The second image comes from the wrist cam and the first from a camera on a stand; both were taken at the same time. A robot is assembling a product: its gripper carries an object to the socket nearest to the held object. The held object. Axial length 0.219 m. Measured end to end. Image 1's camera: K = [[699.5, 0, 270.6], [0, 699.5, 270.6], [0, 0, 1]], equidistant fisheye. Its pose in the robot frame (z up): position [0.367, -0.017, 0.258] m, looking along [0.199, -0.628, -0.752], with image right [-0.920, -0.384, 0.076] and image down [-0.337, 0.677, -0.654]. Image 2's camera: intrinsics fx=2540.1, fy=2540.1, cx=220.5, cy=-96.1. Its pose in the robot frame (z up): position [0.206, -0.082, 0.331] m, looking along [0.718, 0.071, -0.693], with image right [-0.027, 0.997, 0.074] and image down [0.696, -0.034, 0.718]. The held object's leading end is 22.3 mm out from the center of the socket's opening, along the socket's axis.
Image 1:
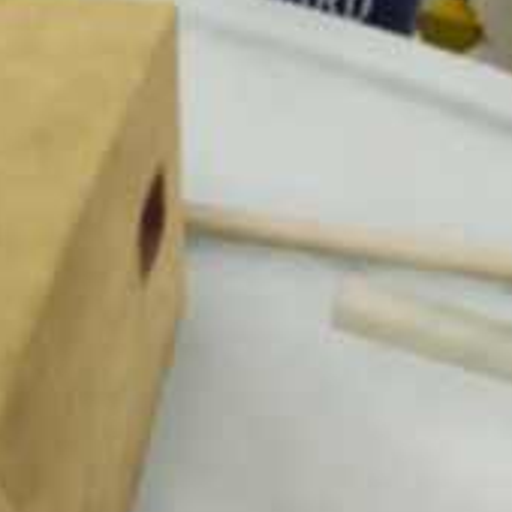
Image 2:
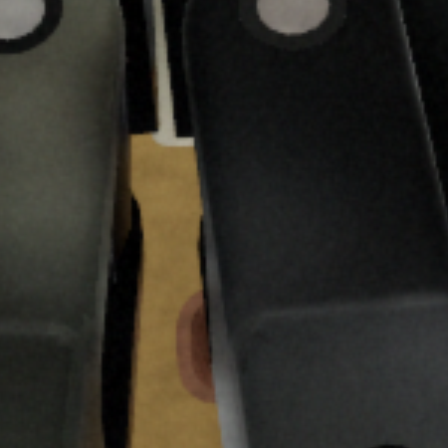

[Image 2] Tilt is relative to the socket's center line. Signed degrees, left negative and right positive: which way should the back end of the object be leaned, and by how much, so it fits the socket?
-11.0°

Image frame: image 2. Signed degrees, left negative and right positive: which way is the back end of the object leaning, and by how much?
+11.0°

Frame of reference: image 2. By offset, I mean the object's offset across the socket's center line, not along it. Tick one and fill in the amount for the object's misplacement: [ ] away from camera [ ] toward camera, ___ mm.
Away from camera, 7 mm

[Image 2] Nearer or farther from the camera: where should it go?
nearer
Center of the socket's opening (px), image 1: (152,224)
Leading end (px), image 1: (337,299)
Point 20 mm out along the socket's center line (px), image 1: (328,251)
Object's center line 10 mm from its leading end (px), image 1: (417,324)
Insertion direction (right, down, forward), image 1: [-0.99, -0.15, 0.03]
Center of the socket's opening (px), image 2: (246,337)
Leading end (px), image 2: (184,120)
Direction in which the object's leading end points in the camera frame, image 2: [0.03, 0.70, 0.72]
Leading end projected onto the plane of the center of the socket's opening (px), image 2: (242,266)
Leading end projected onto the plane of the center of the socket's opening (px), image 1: (155,270)

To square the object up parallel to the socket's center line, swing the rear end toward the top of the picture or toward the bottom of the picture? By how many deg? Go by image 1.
8.6° up
